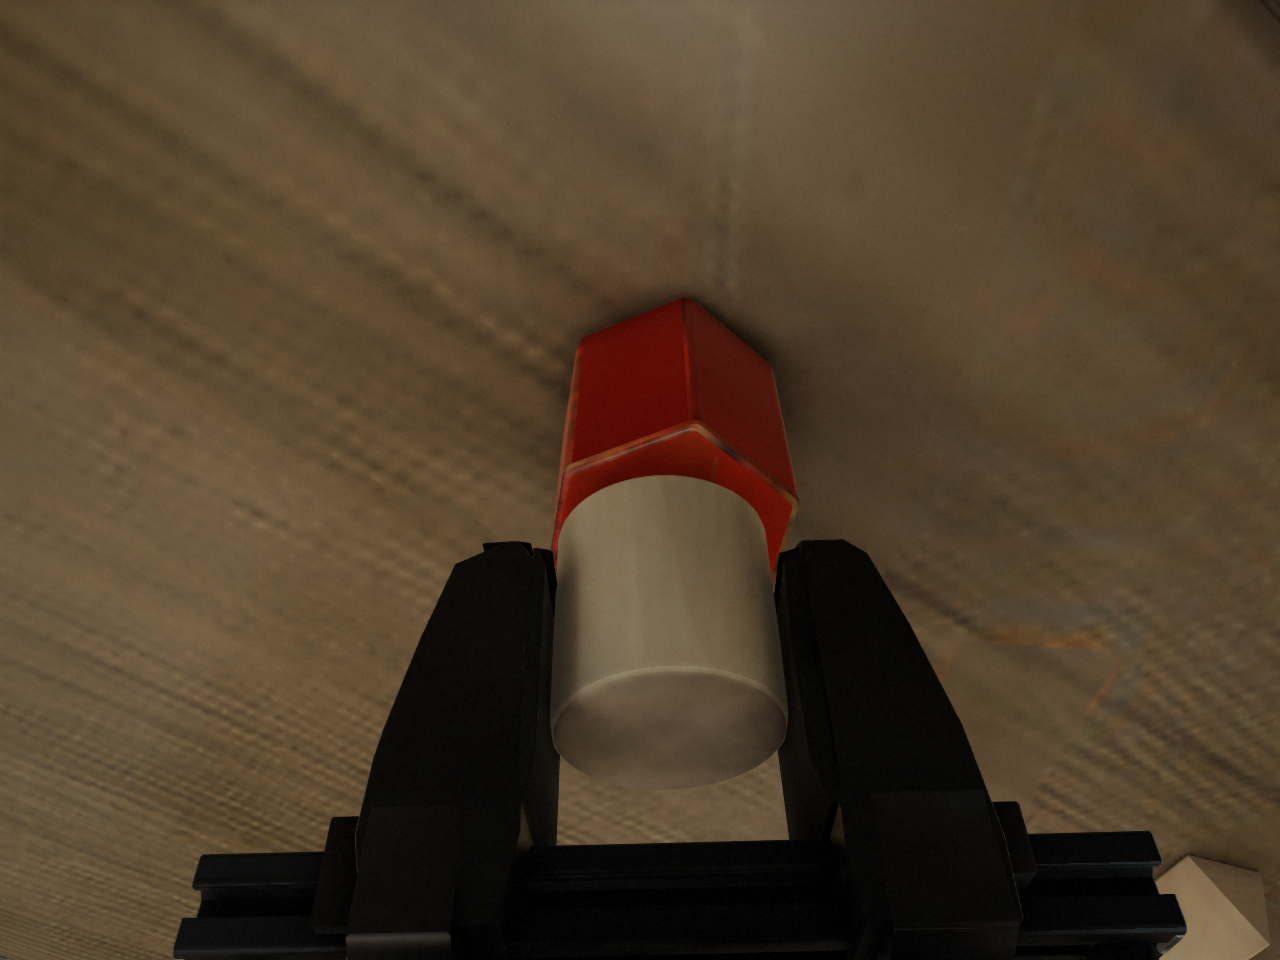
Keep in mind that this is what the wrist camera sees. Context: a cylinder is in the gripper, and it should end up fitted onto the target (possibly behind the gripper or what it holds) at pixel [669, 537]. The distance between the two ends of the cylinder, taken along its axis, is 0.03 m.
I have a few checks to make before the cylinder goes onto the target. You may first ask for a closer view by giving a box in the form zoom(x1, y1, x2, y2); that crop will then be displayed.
zoom(320, 250, 910, 840)
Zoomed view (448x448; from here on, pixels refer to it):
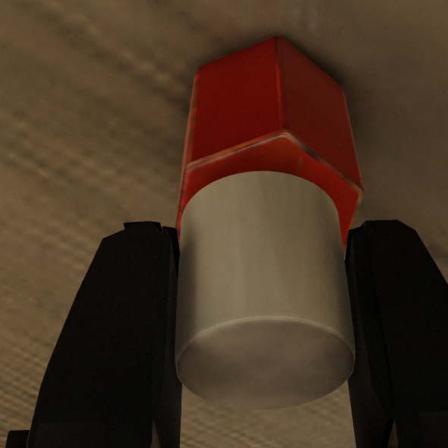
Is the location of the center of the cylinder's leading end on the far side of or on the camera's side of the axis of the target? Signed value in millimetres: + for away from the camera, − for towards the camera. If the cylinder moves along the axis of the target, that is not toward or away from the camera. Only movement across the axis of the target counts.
-9.0
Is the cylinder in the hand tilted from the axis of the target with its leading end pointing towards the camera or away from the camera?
towards
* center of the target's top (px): [265, 218]
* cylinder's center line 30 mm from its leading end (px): [265, 369]
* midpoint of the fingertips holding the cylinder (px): [261, 258]
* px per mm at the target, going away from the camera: 3.7
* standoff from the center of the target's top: 11.9 mm
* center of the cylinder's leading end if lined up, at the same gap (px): [266, 258]
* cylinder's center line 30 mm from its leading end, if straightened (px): [262, 350]
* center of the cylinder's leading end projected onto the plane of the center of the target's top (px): [258, 184]
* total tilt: 10°
